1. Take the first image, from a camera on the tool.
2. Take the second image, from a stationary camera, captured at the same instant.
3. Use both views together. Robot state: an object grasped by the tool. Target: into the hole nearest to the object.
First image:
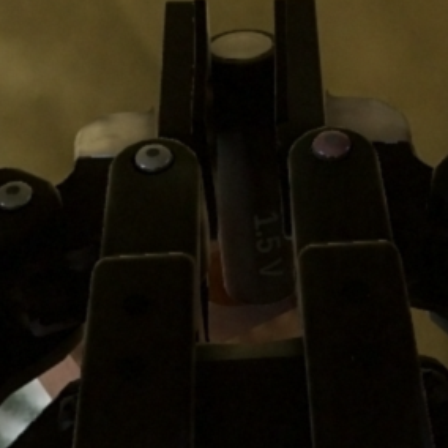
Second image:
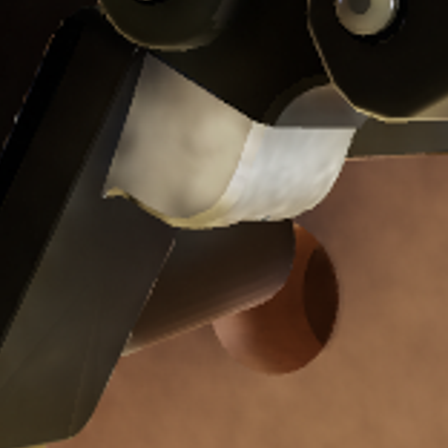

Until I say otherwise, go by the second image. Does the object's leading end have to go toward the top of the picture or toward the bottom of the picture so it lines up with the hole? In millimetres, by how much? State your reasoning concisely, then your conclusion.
Leading end at (244, 232), hole at (272, 296)
Gap along the axis ≈ 0.8 mm
Pushed straight in, it lands at (249, 232)
Its miss has a component of 65.5 px toward the top of the picture
Scale that way ≈ 10.23 px/mm
Offset = 65.5 / 10.23 = 6.4 mm
So: 6.4 mm down
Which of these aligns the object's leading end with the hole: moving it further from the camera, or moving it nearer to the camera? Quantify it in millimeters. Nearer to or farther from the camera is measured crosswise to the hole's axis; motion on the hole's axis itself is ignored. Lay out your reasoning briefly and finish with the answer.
The second image: leading end at (244, 232), hole at (272, 296)
The first image: leading end at (263, 289), hole at (233, 276)
Let g be the gap along the axis, d the offset away from the second image's camera, and s the offset downward in the second image
s ≈ -6.4 mm
In the second image it looks 2.4 mm out along the axis: 0.55 g + 0.83 d + 0.02 s = 2.4
In the first image it looks 5.6 mm across the axis (right is positive): 0.84 d - 0.55 s = 5.6
Solving: g = 0.9 mm, d = 2.5 mm
So: 2.5 mm nearer
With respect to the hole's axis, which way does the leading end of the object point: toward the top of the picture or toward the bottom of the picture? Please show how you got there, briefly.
Leading end at (244, 232)
10 mm back along its center line: (187, 251)
If it were straight, that would be at (185, 232)
The difference has a component of 19.0 px toward the bottom of the picture
At about 10.53 px/mm, that's 19.0 / 10.53 = 1.8 mm
Its tail end leans asin(1.8 / 10) = 10° that way, so its leading end points toward the top of the picture
So: Up
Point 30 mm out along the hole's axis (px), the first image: (235, 154)
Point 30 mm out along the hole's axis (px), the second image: (86, 305)
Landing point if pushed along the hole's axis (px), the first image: (263, 292)
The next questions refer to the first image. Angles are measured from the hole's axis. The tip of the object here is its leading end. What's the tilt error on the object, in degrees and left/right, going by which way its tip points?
6° right
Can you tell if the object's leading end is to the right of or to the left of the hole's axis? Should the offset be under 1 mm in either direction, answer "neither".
Right
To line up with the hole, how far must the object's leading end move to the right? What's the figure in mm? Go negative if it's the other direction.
-5.7
